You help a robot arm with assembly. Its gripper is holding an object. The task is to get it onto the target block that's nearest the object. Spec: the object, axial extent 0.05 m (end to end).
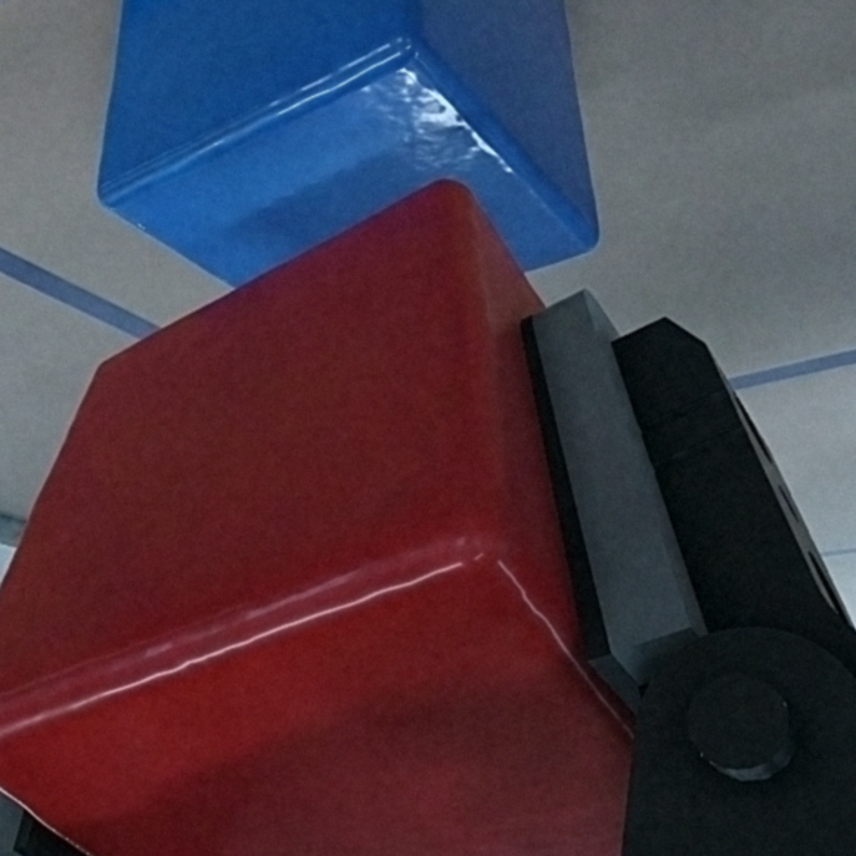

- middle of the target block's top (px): [354, 233]
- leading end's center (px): [376, 417]
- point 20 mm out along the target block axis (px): [355, 371]
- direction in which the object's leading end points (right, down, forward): [0.10, -0.56, 0.82]
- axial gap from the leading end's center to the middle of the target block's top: 26.0 mm
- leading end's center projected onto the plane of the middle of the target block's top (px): [372, 233]
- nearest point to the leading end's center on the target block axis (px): [355, 416]
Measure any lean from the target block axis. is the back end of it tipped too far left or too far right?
left
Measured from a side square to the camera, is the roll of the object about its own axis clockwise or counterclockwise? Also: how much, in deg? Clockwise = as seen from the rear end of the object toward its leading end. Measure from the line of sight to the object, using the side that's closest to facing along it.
34° counterclockwise
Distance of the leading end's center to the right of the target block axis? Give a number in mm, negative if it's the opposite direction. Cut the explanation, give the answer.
2.4
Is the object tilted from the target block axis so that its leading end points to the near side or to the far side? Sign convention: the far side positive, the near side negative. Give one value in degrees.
28
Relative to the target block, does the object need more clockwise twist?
No.
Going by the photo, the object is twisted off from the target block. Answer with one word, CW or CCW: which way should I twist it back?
CCW
